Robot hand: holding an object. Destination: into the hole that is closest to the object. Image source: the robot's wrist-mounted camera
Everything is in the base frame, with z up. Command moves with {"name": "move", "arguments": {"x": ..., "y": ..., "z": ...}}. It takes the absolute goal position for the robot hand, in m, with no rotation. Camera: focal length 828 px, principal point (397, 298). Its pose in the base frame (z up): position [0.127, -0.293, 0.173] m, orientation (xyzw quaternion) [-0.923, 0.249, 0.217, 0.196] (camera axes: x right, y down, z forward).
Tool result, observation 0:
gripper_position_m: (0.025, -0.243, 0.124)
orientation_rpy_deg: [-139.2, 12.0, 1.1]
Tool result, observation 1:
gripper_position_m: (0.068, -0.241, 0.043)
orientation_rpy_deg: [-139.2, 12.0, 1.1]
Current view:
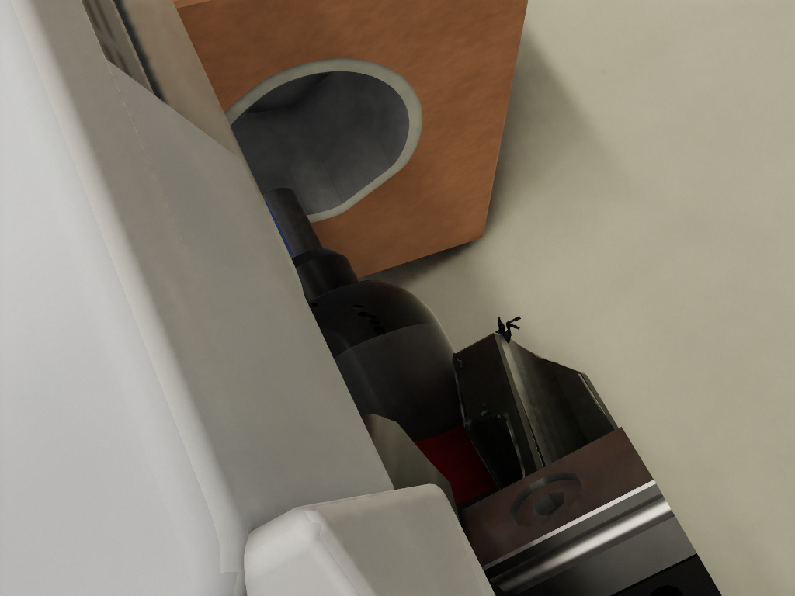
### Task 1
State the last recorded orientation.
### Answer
[-139.2, 12.0, 1.1]
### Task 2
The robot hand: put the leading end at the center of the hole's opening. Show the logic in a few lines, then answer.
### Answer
Now at (0.068, -0.241, 0.043)
Move by (0.013, 0.003, 0.000)
x: 0.068 + 0.013 = 0.081
y: -0.241 + 0.003 = -0.238
z: 0.043 + 0.000 = 0.043
So: {"name": "move", "arguments": {"x": 0.081, "y": -0.238, "z": 0.043}}
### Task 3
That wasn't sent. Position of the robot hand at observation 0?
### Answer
(0.025, -0.243, 0.124)
